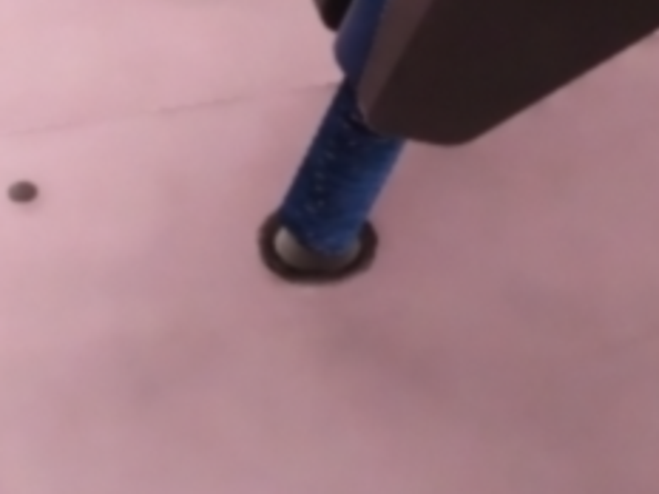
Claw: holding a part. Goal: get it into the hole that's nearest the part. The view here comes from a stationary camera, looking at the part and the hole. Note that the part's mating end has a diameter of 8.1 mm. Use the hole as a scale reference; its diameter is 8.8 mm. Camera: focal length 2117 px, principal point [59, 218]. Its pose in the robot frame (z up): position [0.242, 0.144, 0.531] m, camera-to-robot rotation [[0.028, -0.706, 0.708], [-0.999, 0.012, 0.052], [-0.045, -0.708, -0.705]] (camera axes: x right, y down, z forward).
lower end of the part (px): [314, 228]
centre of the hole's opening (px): [317, 241]
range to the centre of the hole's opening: 22.4 cm
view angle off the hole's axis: 45 deg
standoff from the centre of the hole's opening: 9 mm
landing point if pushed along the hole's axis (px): [311, 287]
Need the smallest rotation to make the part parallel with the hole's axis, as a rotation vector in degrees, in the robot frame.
[-20, -6, 0]
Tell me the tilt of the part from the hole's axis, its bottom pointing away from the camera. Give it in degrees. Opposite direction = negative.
-9
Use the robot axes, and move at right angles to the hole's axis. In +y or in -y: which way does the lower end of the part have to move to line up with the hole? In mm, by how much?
-y, 1 mm
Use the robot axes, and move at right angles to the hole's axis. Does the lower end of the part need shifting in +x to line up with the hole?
yes
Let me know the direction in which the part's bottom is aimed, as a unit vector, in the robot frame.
[-0.11, 0.34, -0.93]
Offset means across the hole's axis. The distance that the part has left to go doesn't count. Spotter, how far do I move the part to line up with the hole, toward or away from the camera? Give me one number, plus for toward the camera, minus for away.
-7 mm
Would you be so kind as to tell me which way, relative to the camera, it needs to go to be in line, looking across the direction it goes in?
Away from the camera
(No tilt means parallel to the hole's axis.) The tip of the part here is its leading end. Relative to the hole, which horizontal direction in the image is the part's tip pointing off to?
Left
